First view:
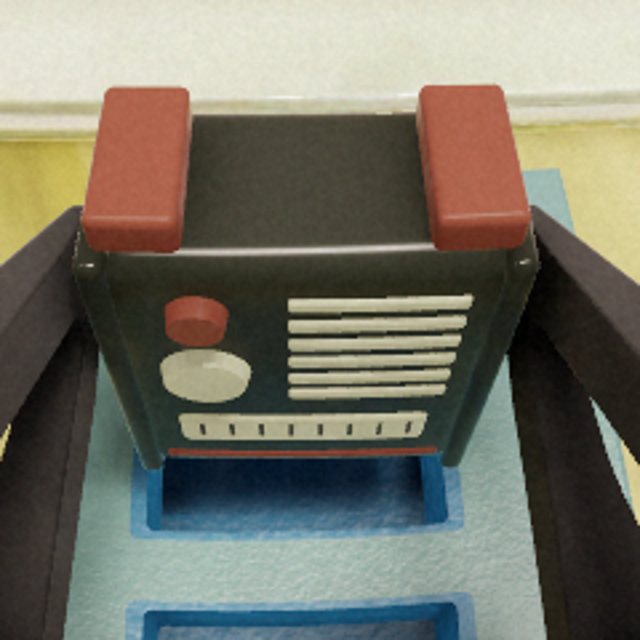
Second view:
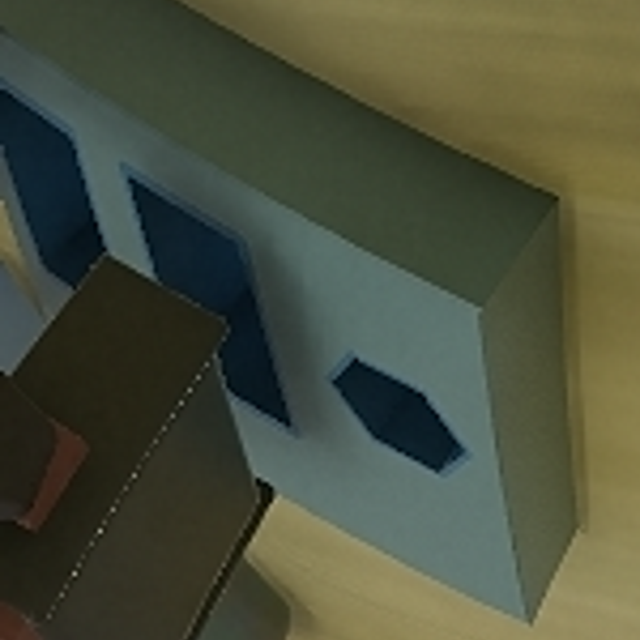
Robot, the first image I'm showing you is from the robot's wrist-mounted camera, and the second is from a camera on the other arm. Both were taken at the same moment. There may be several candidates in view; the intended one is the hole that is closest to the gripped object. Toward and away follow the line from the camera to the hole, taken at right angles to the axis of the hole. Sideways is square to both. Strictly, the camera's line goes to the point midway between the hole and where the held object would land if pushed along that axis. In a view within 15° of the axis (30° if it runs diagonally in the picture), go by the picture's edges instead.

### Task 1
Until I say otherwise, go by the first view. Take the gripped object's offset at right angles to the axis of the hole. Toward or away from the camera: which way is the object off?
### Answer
Away from the camera
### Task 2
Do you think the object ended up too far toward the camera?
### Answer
No
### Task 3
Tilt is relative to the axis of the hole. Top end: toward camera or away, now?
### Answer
away
